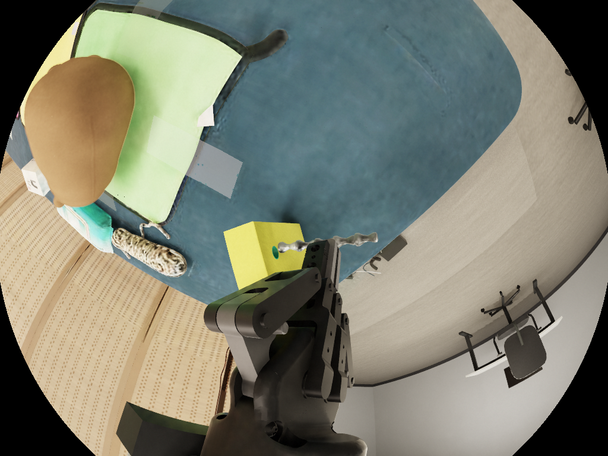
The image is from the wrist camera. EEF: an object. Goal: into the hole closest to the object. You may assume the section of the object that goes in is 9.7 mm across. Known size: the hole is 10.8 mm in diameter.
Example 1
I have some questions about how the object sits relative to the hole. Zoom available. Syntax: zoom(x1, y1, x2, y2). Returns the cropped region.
zoom(240, 210, 340, 310)
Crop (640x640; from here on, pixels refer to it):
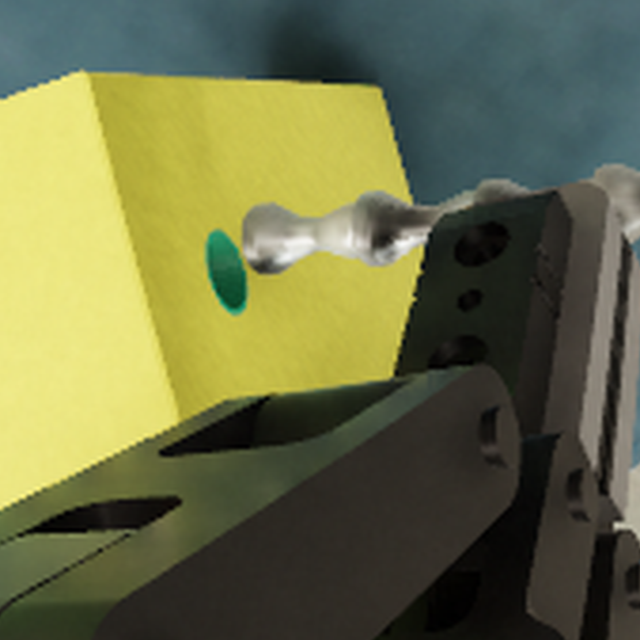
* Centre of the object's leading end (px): (259, 240)
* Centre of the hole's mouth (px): (227, 272)
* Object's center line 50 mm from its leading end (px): (601, 204)
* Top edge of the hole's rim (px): (216, 235)
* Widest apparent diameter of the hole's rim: 77 px
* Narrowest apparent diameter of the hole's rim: 33 px
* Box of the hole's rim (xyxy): [208, 235, 245, 309]
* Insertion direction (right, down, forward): [-0.92, 0.28, 0.28]
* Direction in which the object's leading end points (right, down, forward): [-0.87, 0.13, 0.48]
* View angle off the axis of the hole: 64.7 degrees
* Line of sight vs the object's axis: 54.6 degrees
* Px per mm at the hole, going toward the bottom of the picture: 7.1

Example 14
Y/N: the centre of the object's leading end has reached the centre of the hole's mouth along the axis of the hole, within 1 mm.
No
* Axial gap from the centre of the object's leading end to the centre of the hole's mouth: 7.4 mm
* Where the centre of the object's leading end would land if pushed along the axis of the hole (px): (213, 253)

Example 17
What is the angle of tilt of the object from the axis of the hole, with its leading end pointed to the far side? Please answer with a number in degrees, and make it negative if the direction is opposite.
12.2

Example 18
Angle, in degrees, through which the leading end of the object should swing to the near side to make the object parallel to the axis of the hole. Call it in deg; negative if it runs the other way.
12.2

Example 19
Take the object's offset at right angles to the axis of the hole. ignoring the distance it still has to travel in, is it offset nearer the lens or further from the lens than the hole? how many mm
nearer the lens, 2.7 mm

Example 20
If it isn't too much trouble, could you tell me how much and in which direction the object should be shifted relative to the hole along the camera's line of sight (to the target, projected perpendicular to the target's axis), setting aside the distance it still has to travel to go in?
2.7 mm away from the camera
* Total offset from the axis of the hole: 4.1 mm
